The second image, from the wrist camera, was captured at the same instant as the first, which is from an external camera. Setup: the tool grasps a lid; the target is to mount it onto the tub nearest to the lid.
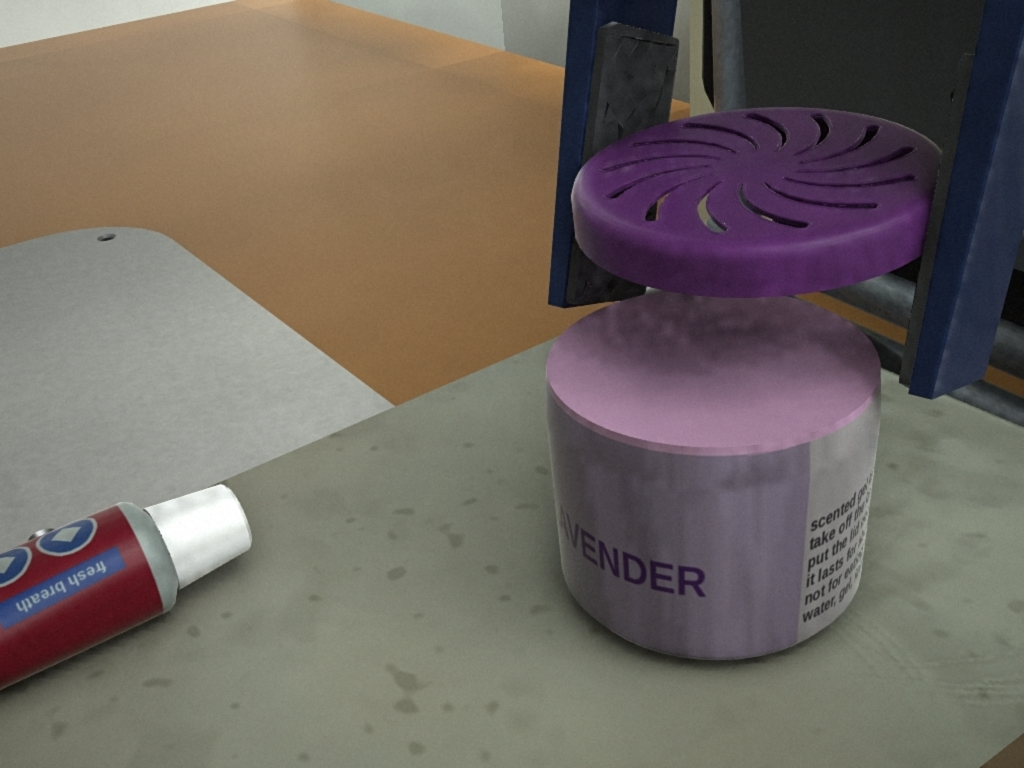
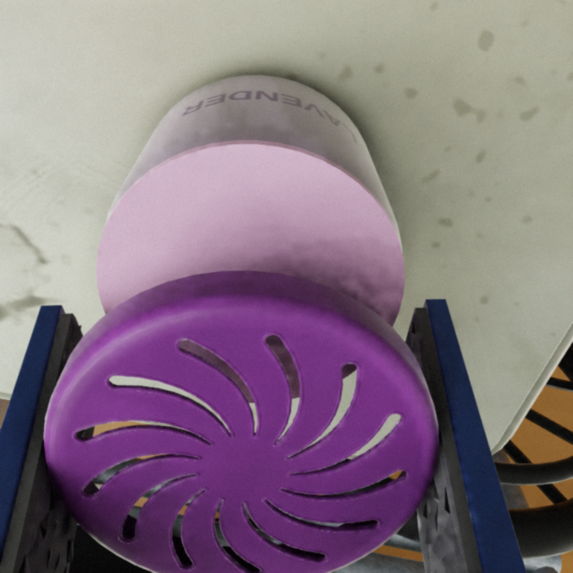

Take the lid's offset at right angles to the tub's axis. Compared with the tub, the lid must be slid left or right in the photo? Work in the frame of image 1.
Left
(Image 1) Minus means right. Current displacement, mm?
-7 mm
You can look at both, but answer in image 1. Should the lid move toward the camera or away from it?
toward
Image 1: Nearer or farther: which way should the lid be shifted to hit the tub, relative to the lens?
Nearer
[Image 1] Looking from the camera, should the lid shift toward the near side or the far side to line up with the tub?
Near side
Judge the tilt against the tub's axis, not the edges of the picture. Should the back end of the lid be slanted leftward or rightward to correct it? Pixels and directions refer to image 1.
It should be slanted rightward.
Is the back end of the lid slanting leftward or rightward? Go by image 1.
It slants leftward.
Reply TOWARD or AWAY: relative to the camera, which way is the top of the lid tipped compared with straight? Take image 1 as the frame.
TOWARD
